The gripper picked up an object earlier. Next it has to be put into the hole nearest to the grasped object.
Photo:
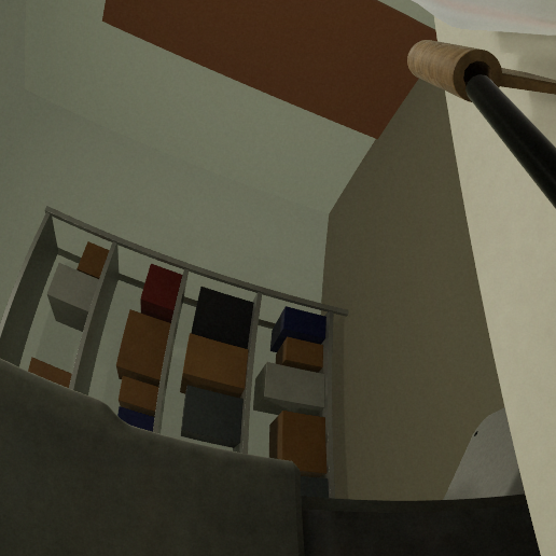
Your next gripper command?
Tilt the object's tail end 13 deg up in the image, pivoting on its leading end. Move the object 3.3 mm up in the image and 1.8 mm farther from the camera. Then push it straight in.
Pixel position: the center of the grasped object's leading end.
[479, 87]
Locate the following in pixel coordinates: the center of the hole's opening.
[478, 76]
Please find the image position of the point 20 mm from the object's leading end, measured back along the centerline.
[502, 114]
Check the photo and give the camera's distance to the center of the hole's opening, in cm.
15.3 cm
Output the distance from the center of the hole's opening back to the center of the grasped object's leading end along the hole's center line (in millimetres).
8.0
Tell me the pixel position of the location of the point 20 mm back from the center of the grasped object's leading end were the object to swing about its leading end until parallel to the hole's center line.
[507, 98]
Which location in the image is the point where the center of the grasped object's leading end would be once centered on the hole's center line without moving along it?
[487, 79]
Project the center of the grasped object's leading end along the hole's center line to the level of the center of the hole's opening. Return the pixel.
[469, 84]
